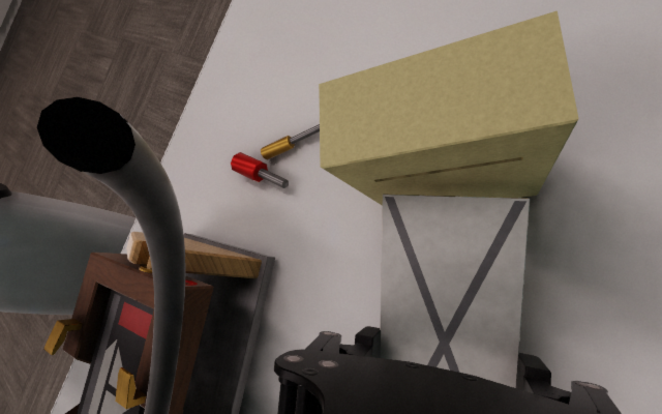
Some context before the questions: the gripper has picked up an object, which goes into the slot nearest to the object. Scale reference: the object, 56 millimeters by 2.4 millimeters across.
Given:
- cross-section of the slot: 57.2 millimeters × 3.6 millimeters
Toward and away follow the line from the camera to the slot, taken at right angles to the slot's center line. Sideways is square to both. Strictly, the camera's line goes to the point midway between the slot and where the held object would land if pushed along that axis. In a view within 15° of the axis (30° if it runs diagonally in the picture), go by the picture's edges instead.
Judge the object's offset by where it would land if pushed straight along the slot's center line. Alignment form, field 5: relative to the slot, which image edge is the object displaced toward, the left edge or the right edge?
Right edge
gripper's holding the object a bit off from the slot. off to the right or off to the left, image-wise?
to the right
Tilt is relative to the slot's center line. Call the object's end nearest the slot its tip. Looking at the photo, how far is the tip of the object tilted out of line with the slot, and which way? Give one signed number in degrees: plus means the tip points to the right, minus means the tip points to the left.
8°
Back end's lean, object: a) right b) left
b
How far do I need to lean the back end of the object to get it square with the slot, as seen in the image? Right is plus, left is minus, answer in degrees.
8°
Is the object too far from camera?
Yes
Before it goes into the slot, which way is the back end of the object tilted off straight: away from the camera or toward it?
The back end is tilted 18° away from the camera.
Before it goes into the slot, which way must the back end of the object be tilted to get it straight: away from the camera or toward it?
The back end must be tilted 18° toward the camera.
